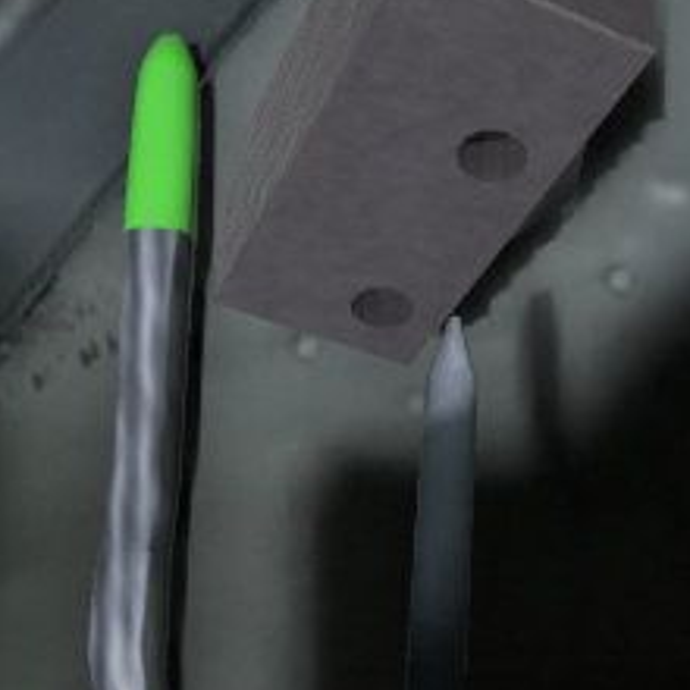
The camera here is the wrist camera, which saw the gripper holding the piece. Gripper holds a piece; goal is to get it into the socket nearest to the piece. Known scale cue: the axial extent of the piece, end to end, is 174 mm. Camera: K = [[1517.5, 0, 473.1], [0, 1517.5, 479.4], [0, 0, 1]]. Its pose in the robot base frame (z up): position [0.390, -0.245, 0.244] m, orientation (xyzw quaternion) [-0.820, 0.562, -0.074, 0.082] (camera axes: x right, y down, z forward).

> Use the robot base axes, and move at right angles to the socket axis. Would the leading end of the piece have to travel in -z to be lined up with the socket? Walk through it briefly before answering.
Move right ≈ 3.2 mm, along [0.32, -0.95, 0.02]
Move away from the camera ≈ 4.4 mm, along [-0.33, -0.13, -0.94]
z: 3.2 × 0.02 + 4.4 × -0.94 = -4.1 mm
Answer: yes

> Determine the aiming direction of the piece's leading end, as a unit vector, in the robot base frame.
[0.89, 0.30, -0.35]

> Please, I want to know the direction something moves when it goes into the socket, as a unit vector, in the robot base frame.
[0.89, 0.30, -0.35]

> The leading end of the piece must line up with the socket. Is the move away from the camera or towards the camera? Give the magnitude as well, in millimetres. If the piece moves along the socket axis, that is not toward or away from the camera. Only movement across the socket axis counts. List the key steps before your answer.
Leading end at [454, 319], socket at [491, 156]
Gap along the axis ≈ 27.3 mm
Pushed straight in, it lands at [463, 126]
Its miss has a component of 29.2 px towards the camera
Scale that way ≈ 6.6 px/mm
Offset = 29.2 / 6.6 = 4.4 mm
Answer: away, 4.4 mm

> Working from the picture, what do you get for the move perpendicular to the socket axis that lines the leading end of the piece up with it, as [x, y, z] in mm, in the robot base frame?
[-0.4, -3.6, -4.1]

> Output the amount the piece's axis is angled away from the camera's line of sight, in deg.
51 degrees
